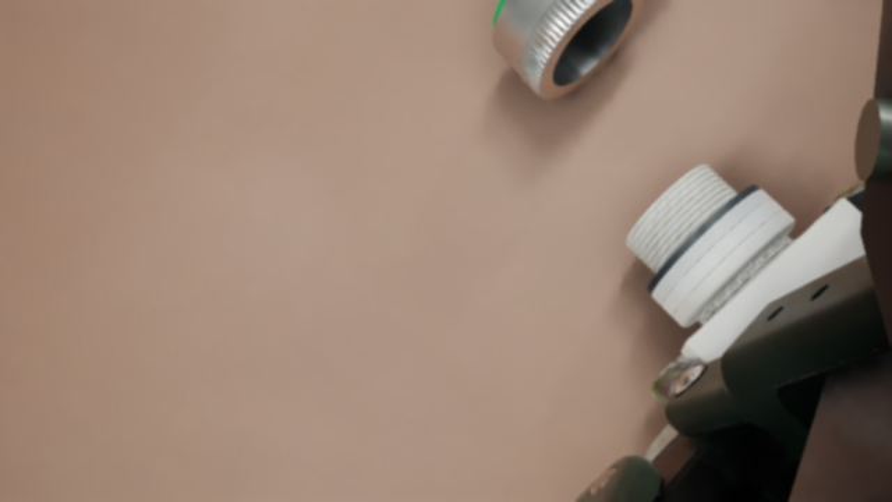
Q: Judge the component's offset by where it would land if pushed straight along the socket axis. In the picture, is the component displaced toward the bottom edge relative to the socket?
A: Yes
